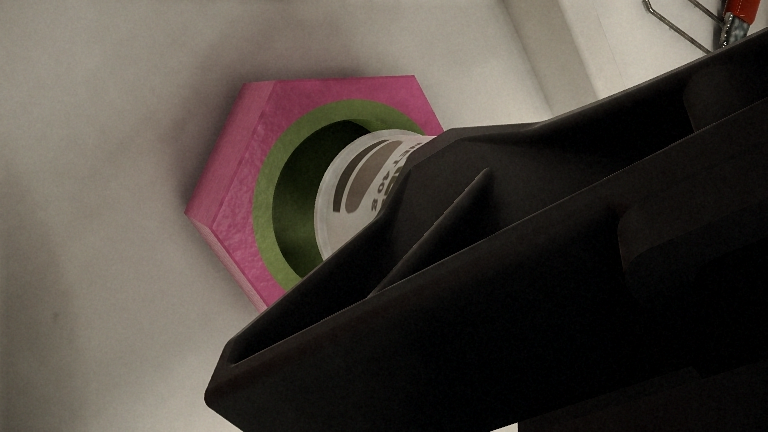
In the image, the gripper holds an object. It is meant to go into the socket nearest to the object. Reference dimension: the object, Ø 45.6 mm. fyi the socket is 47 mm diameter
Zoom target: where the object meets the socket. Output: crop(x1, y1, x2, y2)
crop(220, 60, 560, 400)
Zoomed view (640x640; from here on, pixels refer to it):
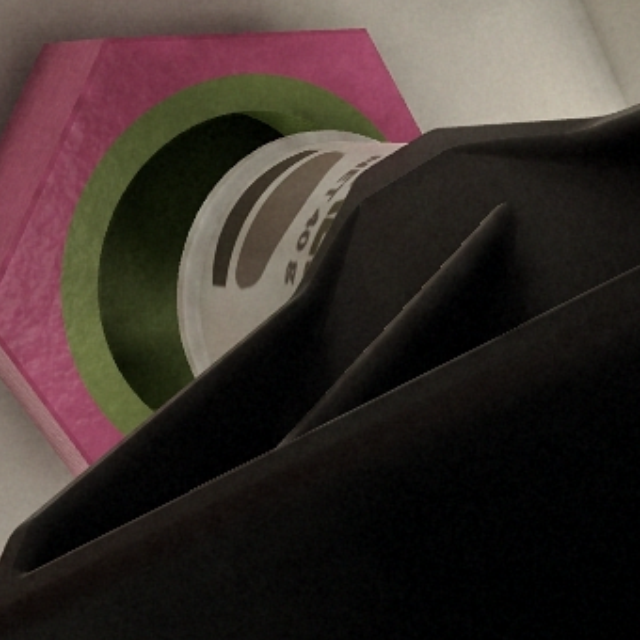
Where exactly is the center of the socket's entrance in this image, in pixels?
(257, 279)
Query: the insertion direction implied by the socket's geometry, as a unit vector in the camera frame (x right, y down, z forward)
[-0.48, -0.14, 0.87]
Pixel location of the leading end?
(323, 293)
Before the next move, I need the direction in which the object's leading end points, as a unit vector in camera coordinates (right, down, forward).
[-0.50, -0.06, 0.87]
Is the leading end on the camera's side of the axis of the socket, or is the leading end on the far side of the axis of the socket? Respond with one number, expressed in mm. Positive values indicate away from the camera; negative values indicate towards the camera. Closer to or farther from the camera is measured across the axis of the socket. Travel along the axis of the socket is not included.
+9
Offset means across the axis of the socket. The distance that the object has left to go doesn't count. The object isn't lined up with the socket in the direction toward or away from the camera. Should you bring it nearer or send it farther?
Nearer
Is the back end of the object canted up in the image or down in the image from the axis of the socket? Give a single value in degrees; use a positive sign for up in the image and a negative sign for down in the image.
+5
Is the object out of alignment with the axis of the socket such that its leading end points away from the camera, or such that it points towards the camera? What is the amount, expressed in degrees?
0°
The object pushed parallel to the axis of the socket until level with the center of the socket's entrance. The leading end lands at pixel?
(309, 289)
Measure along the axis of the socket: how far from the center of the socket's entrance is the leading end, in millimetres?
4 mm
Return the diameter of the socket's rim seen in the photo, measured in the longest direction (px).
334
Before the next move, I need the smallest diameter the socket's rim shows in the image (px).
296
